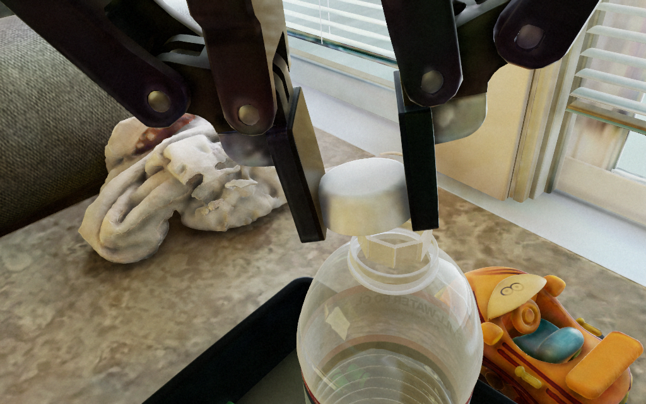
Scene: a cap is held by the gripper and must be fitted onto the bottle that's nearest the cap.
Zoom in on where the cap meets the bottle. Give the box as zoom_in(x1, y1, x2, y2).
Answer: zoom_in(290, 110, 490, 310)
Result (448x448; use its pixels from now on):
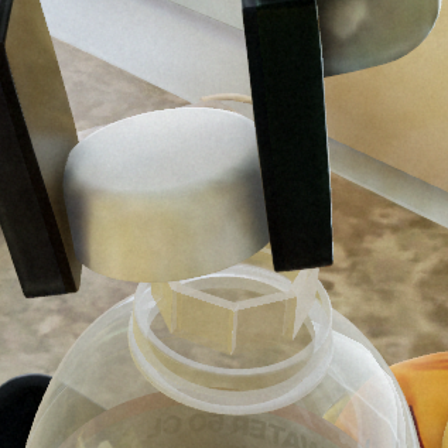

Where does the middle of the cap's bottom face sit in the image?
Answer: [175, 225]

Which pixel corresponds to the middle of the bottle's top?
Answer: [235, 253]

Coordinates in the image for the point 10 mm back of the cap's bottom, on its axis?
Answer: [163, 154]

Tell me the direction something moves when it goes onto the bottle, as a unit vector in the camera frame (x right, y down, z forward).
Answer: [0.04, 0.79, 0.61]

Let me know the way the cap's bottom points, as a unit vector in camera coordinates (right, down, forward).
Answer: [0.19, 0.87, 0.45]

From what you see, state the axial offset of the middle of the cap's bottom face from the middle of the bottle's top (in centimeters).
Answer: 0.59

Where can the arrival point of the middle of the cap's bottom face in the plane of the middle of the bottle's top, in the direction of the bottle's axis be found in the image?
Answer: [174, 261]

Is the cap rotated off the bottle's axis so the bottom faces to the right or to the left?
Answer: Right

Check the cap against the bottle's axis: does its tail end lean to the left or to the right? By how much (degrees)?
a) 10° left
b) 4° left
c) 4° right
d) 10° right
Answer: a

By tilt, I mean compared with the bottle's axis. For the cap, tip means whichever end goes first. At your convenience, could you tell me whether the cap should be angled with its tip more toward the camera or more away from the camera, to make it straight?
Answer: Away

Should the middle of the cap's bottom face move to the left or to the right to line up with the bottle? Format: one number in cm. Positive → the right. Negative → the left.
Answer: 0.77

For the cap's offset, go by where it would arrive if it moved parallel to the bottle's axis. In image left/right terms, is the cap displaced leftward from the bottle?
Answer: Yes

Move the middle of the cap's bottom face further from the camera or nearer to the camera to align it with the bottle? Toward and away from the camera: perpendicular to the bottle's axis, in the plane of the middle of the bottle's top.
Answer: Further

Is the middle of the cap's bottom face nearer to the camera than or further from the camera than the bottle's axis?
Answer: Nearer
